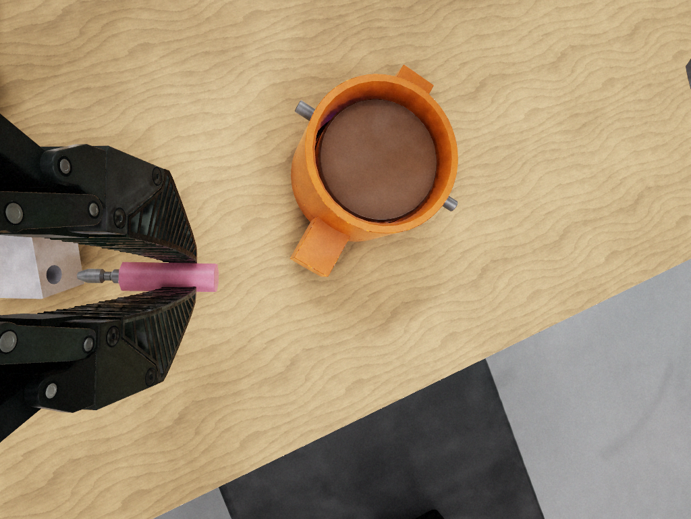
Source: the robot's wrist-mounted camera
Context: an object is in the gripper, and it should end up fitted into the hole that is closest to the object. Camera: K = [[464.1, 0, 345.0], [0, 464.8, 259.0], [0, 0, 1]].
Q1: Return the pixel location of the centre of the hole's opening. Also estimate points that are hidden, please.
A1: (54, 274)
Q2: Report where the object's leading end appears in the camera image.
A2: (78, 275)
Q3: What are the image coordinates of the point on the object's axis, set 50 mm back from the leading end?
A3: (202, 277)
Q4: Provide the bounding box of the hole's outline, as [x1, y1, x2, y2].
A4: [46, 265, 61, 284]
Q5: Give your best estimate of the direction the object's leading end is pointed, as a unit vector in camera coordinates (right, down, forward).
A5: [-0.99, -0.02, -0.12]
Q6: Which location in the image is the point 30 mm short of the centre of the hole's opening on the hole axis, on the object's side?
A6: (115, 275)
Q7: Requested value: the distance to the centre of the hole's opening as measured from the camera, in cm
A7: 23.5 cm
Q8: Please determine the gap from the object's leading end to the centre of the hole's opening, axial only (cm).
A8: 1.5 cm
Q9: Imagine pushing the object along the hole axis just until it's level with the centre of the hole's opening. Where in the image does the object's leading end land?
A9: (46, 275)
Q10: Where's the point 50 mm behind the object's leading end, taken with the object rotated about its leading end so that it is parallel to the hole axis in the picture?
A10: (188, 276)
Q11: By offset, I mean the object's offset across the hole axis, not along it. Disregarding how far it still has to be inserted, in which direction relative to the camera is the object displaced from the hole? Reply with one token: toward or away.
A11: toward
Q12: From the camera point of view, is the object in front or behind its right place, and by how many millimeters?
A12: In front, 4 mm
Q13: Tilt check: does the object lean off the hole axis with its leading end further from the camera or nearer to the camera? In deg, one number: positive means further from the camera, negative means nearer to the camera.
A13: -18
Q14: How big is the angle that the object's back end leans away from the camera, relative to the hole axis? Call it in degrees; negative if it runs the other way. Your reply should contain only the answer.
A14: 18
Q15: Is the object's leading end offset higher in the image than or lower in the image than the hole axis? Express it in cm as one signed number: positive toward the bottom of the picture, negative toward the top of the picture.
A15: 0.0
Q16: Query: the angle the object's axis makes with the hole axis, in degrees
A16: 18°
